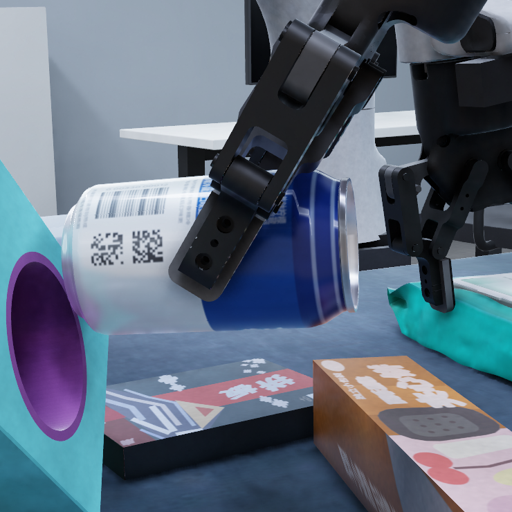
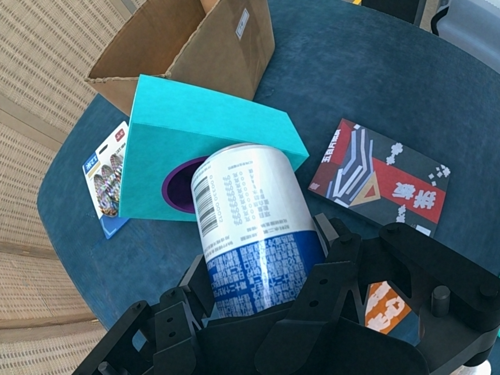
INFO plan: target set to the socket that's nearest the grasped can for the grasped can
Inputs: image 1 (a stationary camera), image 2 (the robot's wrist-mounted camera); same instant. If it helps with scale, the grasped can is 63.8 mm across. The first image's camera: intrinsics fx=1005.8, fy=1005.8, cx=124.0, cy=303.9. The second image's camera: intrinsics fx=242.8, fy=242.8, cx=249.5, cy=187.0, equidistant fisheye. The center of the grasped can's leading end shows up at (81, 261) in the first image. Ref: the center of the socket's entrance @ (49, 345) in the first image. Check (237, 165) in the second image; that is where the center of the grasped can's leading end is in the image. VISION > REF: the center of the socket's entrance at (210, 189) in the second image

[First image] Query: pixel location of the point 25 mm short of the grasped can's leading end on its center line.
(137, 258)

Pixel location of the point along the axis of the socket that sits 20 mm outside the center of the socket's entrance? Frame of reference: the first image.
(95, 337)

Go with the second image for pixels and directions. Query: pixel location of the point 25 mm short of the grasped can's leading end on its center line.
(247, 200)

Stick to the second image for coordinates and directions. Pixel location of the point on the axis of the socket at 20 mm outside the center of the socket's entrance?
(215, 210)

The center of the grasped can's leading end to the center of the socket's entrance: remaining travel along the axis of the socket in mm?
10.8 mm

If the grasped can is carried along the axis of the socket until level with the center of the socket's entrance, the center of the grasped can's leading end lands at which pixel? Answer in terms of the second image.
(234, 153)

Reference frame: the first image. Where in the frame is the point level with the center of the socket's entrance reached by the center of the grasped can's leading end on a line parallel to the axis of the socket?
(58, 266)

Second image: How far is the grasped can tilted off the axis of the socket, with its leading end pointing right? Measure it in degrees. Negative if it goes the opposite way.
-1

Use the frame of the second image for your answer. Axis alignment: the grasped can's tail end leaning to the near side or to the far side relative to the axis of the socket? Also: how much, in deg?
8° to the far side

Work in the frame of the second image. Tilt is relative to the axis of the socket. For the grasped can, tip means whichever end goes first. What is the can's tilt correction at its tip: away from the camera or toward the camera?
The tip needs 8° away from the camera.

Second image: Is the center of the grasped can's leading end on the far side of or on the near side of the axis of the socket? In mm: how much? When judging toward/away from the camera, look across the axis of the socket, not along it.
34.7 mm to the near side
